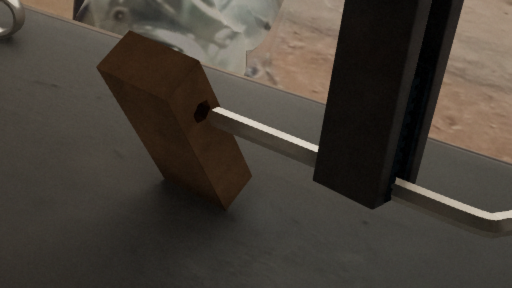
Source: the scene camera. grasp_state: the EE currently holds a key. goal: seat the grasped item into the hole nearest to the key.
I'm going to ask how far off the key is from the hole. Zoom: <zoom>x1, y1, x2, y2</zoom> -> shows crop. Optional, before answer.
<zoom>140, 30, 280, 170</zoom>
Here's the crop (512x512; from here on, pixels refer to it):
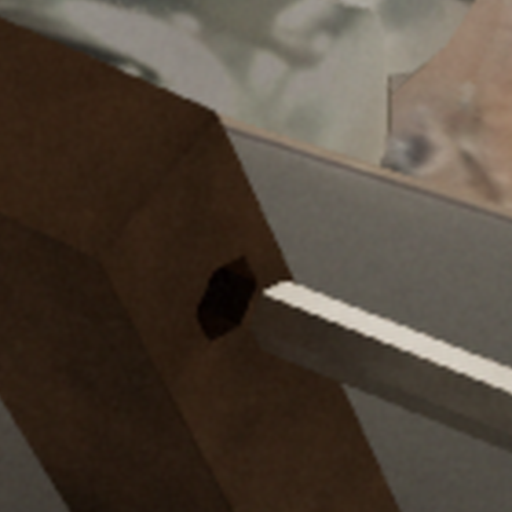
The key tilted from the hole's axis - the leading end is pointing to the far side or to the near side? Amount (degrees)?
Far side, 5°
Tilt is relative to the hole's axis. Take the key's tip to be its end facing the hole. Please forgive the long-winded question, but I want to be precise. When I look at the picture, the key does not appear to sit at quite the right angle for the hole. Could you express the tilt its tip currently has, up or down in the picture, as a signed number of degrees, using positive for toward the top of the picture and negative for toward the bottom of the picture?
-2°
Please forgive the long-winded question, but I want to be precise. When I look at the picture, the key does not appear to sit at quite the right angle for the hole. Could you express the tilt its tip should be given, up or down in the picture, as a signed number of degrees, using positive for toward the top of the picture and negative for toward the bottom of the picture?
+2°
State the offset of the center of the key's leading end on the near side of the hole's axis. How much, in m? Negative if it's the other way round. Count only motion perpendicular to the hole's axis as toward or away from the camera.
0.000
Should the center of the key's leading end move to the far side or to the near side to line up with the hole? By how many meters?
0.000 m
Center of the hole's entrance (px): [226, 298]
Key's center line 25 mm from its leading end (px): [469, 395]
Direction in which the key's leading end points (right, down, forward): [-0.76, -0.32, 0.57]
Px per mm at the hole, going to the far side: 5.7
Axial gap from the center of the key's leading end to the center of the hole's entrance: 0.006 m
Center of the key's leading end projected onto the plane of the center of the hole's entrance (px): [230, 294]
